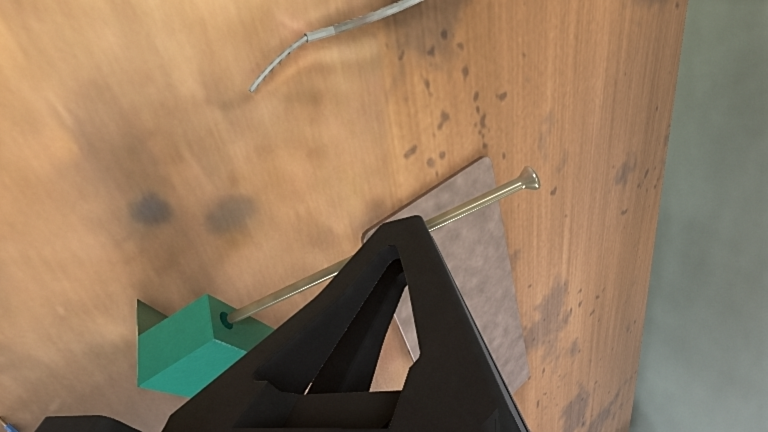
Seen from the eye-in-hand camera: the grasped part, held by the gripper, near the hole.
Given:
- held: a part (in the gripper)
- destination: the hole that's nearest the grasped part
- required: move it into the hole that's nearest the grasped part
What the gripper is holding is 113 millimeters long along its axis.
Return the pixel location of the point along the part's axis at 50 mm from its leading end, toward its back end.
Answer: (352, 261)

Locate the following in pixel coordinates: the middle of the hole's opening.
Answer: (226, 320)

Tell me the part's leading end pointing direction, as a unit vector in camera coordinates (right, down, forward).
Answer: [-0.89, 0.43, 0.17]

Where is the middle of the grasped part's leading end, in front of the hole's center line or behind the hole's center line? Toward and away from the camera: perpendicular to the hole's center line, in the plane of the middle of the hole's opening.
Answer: Behind

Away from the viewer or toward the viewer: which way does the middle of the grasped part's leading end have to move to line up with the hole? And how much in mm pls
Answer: Toward, 1.9 mm

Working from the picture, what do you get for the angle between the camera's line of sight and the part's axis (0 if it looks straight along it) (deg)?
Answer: 54°

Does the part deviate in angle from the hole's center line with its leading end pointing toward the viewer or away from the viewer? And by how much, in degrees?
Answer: Away, 10°

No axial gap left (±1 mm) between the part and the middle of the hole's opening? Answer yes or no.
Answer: Yes

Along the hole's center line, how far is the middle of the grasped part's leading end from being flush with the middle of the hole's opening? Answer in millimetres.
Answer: 0.5 mm

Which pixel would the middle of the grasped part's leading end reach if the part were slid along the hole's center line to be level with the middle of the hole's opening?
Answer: (229, 319)

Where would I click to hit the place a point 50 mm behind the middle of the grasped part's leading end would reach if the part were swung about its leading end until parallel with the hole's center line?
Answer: (349, 244)

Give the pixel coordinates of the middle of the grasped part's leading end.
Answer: (230, 318)

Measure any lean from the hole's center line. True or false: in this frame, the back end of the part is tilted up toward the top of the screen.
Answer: False

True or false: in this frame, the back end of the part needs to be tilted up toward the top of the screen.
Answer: True
